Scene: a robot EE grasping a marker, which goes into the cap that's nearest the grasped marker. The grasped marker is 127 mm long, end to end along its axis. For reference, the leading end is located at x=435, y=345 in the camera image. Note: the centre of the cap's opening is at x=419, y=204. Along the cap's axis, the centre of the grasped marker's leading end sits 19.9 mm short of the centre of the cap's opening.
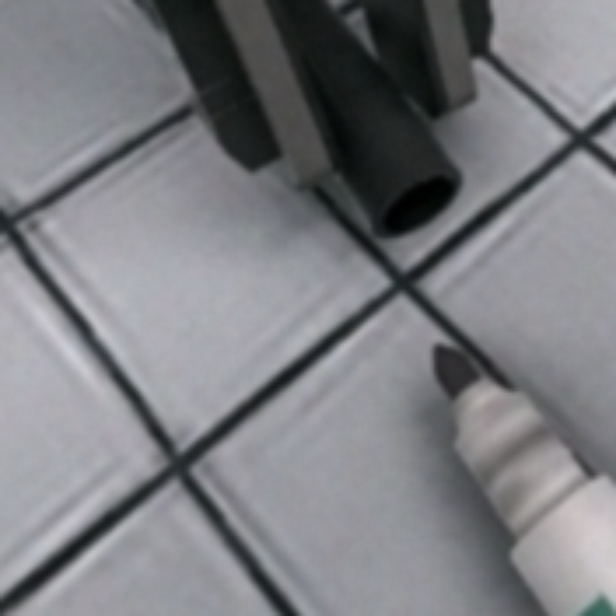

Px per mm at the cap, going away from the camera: 3.0
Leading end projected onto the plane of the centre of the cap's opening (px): x=363, y=232
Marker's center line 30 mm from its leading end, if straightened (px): x=568, y=552
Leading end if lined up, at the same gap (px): x=493, y=312
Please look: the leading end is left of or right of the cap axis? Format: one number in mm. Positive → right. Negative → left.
-8.8
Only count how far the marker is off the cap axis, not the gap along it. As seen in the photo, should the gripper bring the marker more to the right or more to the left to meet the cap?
It should bring it more to the right.
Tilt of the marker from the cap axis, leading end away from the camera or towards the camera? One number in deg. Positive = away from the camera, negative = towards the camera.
-2
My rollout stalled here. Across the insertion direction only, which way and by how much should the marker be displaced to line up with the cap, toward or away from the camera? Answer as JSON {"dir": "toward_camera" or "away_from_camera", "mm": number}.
{"dir": "away_from_camera", "mm": 2.8}
